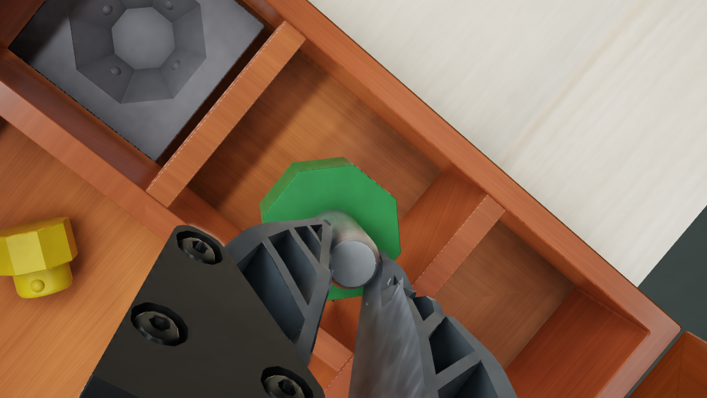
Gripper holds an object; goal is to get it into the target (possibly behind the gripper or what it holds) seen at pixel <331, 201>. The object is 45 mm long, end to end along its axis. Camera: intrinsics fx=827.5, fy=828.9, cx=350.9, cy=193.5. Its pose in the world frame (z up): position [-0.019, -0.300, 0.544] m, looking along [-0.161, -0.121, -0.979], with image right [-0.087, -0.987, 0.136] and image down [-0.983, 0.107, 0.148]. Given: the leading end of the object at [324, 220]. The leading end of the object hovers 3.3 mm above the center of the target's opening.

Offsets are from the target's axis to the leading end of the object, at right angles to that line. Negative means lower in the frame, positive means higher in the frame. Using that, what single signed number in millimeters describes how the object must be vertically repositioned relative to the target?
+4.2 mm
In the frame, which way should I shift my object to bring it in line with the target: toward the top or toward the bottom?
top
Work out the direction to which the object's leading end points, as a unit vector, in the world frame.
[0.01, 0.02, -1.00]
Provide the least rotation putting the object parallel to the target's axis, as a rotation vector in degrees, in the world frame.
[-1, 0, 0]
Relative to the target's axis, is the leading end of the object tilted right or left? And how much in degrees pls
Left, 1 degree
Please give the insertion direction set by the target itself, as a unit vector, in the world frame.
[0.00, 0.00, -1.00]
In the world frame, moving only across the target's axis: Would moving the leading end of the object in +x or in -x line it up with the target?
+x
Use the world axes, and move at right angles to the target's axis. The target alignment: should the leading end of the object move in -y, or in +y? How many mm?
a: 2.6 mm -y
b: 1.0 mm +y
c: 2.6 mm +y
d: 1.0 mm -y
a
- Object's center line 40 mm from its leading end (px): [348, 258]
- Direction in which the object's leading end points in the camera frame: [-0.15, -0.15, 0.98]
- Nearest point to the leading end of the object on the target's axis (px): [333, 203]
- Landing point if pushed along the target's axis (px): [322, 218]
